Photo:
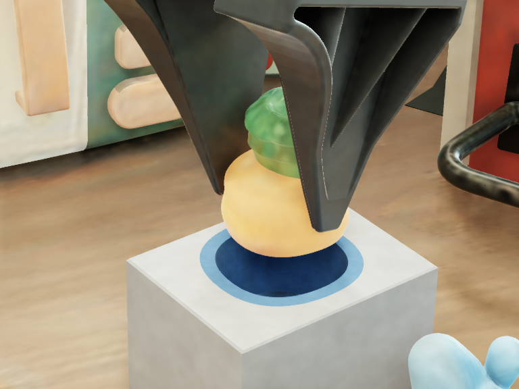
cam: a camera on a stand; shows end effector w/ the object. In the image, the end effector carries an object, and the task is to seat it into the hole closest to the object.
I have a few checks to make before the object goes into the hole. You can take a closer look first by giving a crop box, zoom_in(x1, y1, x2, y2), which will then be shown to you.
zoom_in(140, 40, 440, 340)
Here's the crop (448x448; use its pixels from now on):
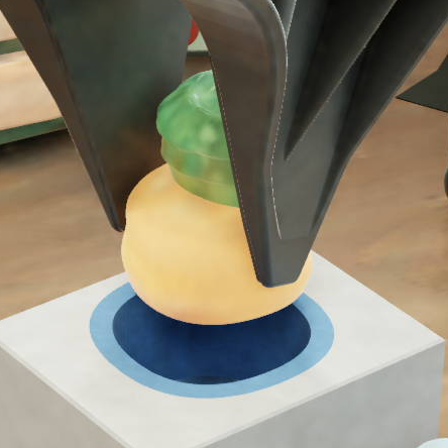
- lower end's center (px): [214, 278]
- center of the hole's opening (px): [210, 327]
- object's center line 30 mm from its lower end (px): [222, 151]
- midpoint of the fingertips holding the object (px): [206, 257]
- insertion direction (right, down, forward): [-0.02, 0.85, 0.52]
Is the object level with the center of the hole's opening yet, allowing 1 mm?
no
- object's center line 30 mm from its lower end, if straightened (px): [218, 152]
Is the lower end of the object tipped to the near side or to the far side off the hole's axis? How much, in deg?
near side, 1 deg
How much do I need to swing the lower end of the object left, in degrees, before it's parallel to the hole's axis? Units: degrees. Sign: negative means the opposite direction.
-1
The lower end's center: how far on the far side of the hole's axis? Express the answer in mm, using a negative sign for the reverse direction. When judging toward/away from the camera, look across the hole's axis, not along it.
+9.3
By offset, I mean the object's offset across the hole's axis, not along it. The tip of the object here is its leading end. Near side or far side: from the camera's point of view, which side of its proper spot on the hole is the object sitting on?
Far side
